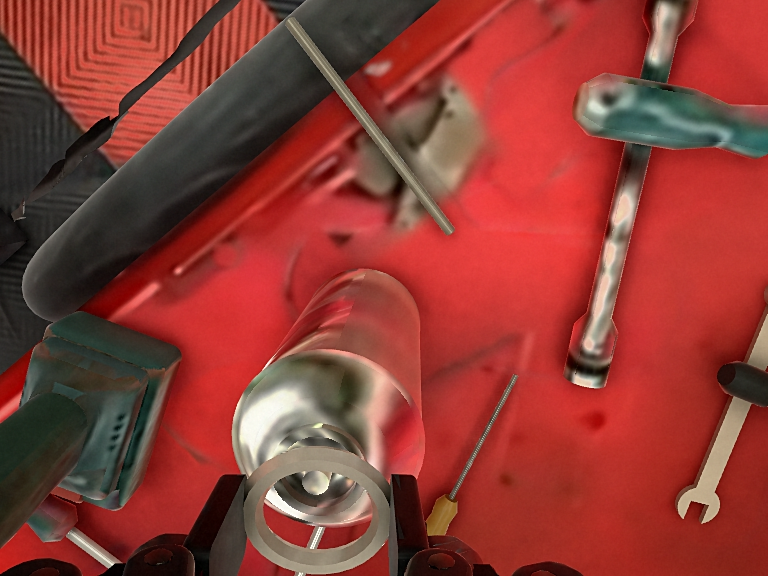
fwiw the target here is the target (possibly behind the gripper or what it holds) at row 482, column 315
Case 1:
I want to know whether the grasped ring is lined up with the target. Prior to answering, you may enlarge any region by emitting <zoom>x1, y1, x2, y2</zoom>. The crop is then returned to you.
<zoom>250, 376, 450, 576</zoom>
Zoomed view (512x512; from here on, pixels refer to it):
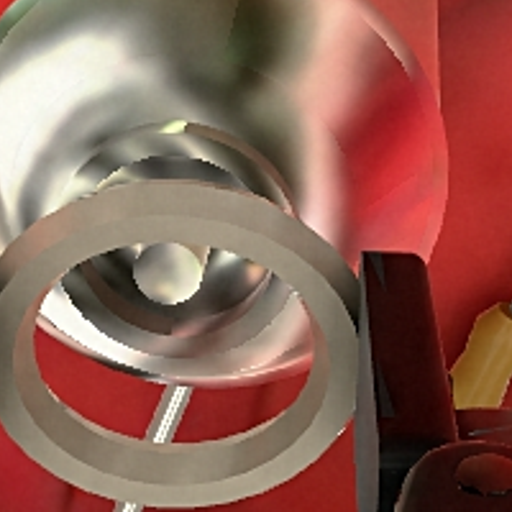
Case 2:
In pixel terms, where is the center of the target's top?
(167, 273)
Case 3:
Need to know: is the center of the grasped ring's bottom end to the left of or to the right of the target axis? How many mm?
3 mm right
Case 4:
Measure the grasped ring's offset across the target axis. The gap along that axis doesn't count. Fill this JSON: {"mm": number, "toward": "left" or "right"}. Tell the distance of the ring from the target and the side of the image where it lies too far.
{"mm": 3, "toward": "right"}
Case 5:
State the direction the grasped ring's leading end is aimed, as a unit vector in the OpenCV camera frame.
[-0.02, -0.39, 0.92]
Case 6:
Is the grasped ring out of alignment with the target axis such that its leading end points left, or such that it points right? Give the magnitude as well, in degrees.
6° left
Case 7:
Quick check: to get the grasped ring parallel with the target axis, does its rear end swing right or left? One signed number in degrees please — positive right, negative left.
-6
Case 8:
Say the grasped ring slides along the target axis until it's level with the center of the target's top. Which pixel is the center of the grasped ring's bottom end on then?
(200, 238)
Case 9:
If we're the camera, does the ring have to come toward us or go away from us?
away from us
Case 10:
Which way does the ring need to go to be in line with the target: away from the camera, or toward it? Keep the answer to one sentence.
It needs to go away from the camera.
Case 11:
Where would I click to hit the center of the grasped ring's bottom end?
(176, 328)
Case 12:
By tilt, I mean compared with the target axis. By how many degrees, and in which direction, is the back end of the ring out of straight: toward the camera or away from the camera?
9°, away from the camera
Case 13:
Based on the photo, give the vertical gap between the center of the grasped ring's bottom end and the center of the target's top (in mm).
18
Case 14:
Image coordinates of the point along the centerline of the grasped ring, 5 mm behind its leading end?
(172, 364)
